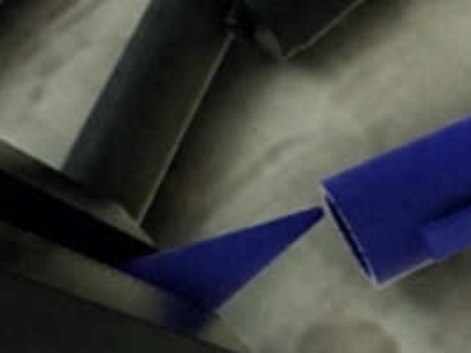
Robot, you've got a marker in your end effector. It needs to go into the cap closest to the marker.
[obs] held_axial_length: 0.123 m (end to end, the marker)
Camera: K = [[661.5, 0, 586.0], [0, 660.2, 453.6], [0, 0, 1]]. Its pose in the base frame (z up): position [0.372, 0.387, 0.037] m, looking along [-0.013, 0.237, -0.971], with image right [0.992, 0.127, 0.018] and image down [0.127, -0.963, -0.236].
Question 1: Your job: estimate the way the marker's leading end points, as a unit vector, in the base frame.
[0.60, 0.77, -0.21]

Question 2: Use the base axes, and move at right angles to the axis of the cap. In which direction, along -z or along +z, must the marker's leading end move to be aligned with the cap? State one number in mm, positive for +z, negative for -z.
-3

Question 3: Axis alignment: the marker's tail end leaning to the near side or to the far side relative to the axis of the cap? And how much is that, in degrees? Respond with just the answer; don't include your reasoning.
Near side, 12 degrees

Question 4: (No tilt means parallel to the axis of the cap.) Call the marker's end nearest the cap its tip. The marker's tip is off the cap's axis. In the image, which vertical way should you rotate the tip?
Down

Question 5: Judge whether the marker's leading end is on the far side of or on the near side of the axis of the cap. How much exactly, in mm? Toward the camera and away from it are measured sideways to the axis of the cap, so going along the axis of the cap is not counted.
Near side, 1 mm

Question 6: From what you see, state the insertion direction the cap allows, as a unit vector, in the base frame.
[0.76, 0.65, -0.10]

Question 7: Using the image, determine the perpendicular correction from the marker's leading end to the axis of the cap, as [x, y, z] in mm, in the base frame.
[0.9, -1.5, -3.1]

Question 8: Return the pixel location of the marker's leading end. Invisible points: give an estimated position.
(322, 210)

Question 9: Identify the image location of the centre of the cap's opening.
(348, 237)

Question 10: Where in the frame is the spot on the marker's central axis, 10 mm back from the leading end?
(234, 259)

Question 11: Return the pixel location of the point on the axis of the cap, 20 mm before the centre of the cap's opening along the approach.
(163, 323)

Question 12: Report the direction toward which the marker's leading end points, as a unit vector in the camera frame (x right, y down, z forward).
[0.69, -0.61, 0.38]

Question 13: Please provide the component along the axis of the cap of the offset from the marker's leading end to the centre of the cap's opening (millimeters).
1 mm

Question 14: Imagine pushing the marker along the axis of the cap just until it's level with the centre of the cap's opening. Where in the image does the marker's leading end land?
(332, 205)
